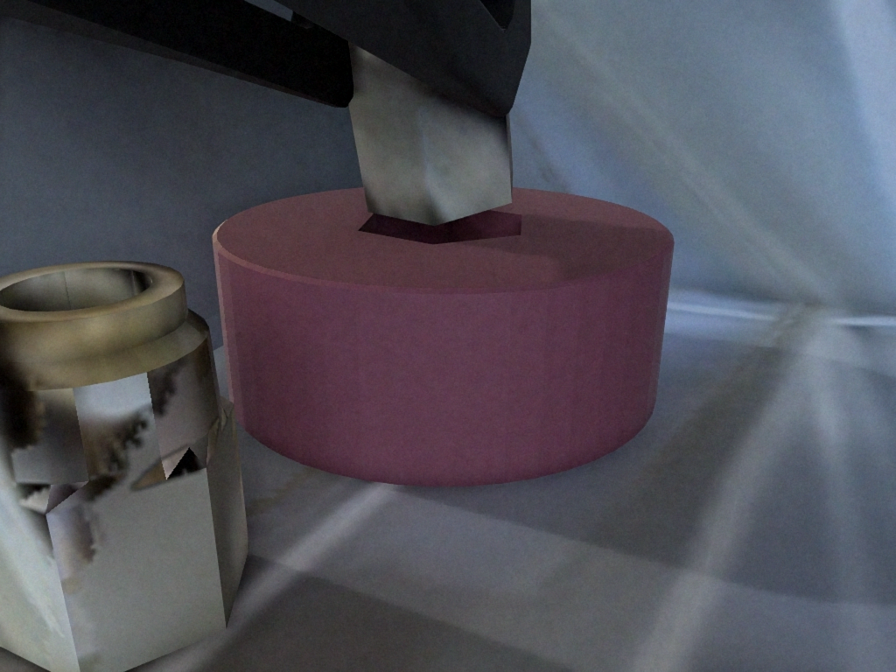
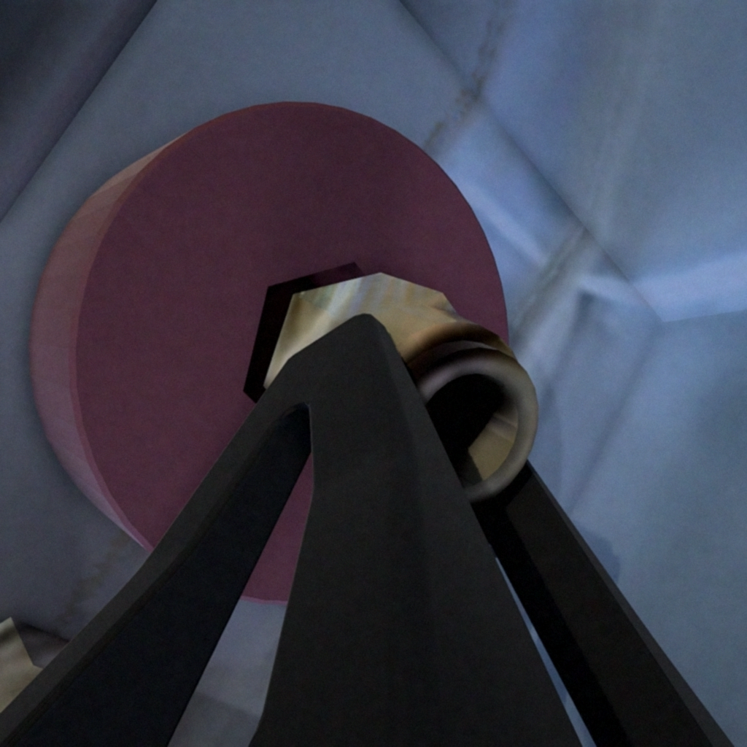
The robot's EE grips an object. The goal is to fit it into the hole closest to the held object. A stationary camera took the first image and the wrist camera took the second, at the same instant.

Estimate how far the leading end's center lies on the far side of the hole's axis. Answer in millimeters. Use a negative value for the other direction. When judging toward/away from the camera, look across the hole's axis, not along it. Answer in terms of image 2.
-0.2

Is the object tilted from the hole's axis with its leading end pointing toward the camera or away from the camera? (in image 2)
Away

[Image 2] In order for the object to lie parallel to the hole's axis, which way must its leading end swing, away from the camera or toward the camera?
Toward

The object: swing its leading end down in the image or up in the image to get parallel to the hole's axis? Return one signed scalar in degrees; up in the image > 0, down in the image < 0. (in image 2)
-12

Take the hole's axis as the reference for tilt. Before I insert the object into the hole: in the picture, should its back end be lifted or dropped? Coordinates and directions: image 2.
Lifted
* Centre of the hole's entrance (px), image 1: (443,222)
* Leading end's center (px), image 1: (442,190)
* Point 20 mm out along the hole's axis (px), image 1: (444,112)
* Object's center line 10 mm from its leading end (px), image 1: (436,138)
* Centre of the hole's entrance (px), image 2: (332,358)
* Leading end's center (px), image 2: (350,360)
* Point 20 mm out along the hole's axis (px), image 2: (402,365)
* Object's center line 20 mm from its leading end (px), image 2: (407,395)
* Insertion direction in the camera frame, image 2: [-0.56, -0.07, 0.82]
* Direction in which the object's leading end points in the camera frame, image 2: [-0.43, -0.26, 0.87]
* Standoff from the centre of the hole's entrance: 6.0 mm
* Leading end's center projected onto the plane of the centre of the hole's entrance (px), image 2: (331,358)
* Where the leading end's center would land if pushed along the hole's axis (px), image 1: (442,222)

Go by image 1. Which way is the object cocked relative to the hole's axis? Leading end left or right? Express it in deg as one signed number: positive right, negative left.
7

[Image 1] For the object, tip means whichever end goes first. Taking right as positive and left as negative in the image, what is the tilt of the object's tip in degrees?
7°
